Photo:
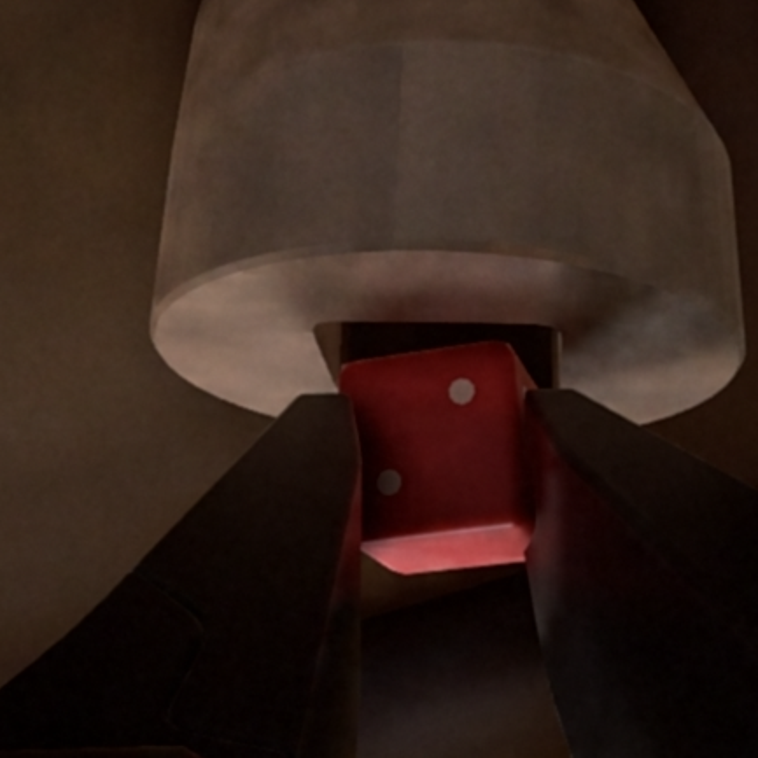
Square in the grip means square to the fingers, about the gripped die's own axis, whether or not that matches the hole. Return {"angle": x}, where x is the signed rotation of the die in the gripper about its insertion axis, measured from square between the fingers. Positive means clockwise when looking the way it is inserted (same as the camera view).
{"angle": -20}
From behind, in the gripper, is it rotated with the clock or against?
against
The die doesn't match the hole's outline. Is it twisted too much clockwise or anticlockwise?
anticlockwise
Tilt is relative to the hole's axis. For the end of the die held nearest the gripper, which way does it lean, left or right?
right
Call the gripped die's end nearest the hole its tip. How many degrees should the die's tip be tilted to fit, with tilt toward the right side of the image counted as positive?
6°
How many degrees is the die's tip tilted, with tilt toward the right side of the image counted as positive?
-6°
